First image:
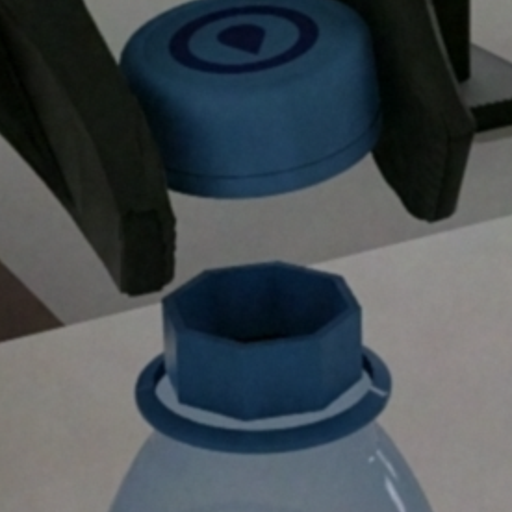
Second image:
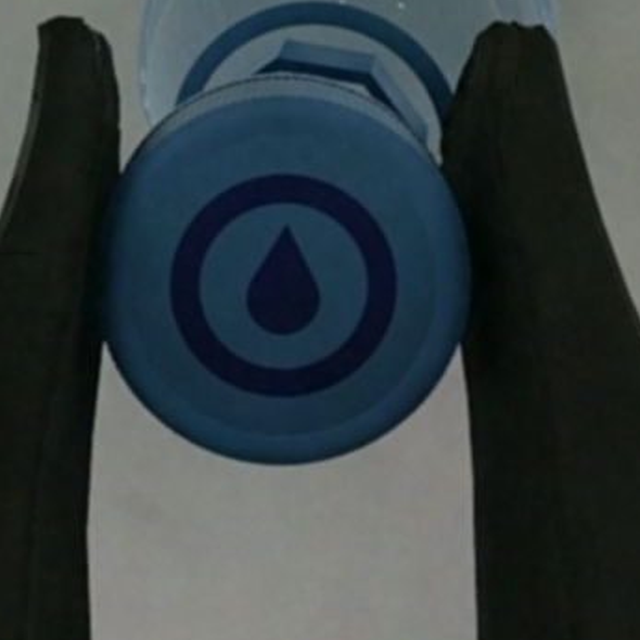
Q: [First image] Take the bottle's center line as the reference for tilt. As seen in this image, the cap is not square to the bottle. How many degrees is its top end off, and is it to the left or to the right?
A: 4.5 degrees, to the left
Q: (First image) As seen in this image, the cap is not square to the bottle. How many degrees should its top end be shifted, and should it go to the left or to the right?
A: 4.5 degrees, to the right
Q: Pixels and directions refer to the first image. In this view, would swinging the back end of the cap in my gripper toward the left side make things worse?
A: Yes
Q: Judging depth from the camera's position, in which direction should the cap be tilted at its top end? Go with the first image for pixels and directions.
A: Away from the camera's position
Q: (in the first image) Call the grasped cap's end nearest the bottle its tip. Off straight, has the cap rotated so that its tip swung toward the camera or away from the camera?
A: Away from the camera
